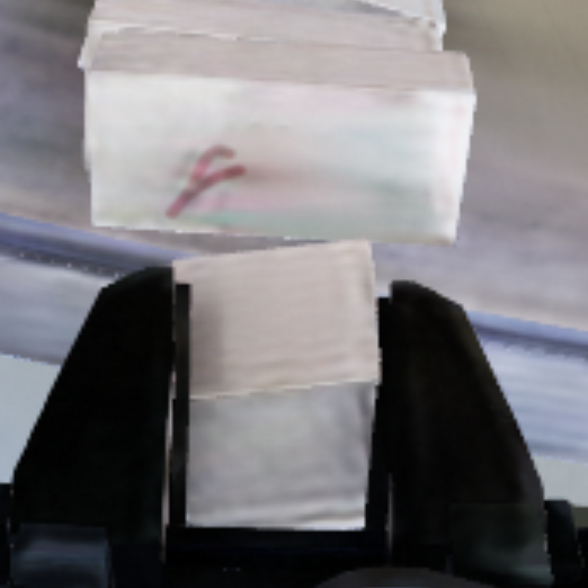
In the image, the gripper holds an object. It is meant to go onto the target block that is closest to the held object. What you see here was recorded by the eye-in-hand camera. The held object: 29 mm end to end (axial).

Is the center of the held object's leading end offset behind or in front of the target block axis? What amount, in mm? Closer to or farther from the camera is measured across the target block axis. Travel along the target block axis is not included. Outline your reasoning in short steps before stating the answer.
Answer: Leading end at (282, 321), target block at (276, 164)
Gap along the axis ≈ 22.6 mm
Pushed straight on, it lands at (287, 233)
Its miss has a component of 67.7 px away from the viewer
Scale that way ≈ 5.21 px/mm
Offset = 67.7 / 5.21 = 13.0 mm
Answer: behind, 13.0 mm

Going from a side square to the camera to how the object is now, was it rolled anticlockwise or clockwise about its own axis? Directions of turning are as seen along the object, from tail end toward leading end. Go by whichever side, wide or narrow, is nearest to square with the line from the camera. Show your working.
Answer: Across its leading end, its midline runs from (187, 331) to (379, 311)
Square to the camera, that would run from (186, 320) to (379, 322)
So it's rolled about 9° anticlockwise
Answer: anticlockwise

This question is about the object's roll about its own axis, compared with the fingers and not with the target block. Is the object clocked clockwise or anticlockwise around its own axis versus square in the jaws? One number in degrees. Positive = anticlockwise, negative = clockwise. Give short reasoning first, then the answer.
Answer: Across its leading end, its midline runs from (187, 331) to (379, 311)
Square in the fingers, that would run from (186, 318) to (379, 324)
So it's rolled about 11° anticlockwise
Answer: 11

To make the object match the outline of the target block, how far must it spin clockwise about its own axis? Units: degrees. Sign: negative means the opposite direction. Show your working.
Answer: Across its leading end, its midline runs from (187, 331) to (379, 311)
Matched to the target block, that would run from (186, 317) to (379, 325)
So it's rolled about 11° anticlockwise
Answer: 11

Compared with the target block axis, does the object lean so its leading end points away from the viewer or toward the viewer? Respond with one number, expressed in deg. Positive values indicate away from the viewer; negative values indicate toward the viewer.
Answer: -1

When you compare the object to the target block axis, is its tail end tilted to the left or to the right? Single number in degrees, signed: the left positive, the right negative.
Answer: -2

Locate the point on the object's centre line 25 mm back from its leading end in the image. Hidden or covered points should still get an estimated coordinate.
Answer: (282, 444)

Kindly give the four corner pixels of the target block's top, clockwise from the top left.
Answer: (85, 71), (477, 95), (454, 249), (91, 228)

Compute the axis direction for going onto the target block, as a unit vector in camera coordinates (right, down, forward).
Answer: [0.02, -0.49, 0.87]

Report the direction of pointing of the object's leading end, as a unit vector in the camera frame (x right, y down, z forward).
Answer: [-0.01, -0.51, 0.86]

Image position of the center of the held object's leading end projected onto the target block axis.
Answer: (270, 250)

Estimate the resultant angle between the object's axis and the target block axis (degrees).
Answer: 2°
